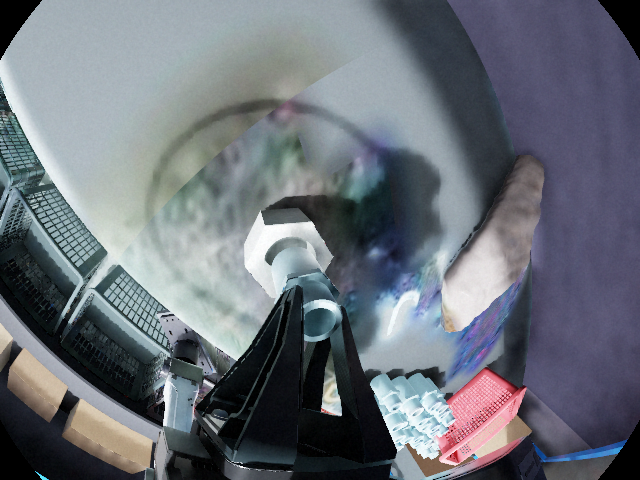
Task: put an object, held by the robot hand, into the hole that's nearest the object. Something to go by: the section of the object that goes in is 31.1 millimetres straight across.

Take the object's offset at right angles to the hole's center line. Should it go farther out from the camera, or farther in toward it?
Farther in toward the camera, 5 mm.
